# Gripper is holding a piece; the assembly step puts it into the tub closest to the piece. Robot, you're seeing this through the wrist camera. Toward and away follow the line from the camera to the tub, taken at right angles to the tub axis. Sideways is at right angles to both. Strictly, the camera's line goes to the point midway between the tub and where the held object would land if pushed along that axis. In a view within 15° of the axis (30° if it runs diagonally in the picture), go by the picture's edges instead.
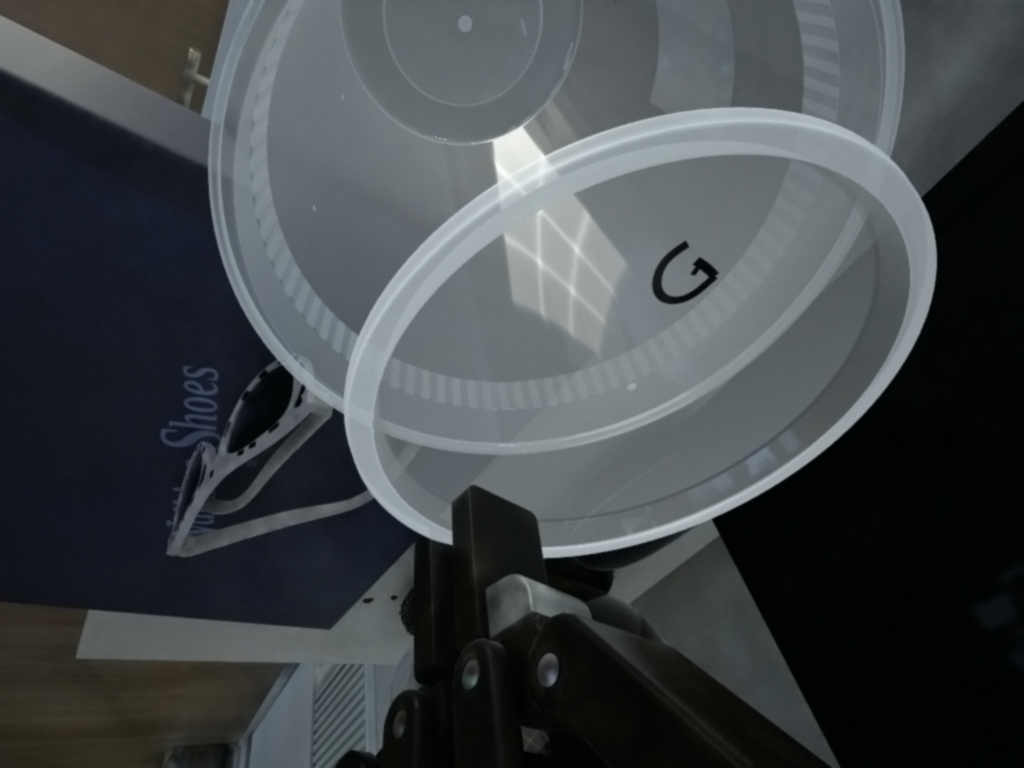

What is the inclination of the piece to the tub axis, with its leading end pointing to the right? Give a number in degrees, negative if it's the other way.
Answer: 0
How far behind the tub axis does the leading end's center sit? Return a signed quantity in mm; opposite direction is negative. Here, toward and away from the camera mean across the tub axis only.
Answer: 33
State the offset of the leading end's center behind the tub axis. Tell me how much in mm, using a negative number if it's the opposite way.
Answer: 33
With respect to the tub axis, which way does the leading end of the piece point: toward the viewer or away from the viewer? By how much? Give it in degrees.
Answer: 2 deg toward
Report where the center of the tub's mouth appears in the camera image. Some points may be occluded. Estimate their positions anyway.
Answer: (570, 246)
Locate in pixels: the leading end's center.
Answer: (631, 385)
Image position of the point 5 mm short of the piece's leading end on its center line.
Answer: (639, 402)
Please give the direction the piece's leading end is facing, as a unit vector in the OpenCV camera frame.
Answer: [-0.20, -0.71, 0.67]
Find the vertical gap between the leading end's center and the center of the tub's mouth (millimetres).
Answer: 7
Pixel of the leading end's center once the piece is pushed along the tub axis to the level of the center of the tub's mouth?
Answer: (619, 361)
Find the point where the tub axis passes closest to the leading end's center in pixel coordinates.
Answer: (581, 269)
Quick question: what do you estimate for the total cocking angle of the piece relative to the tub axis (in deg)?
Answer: 2
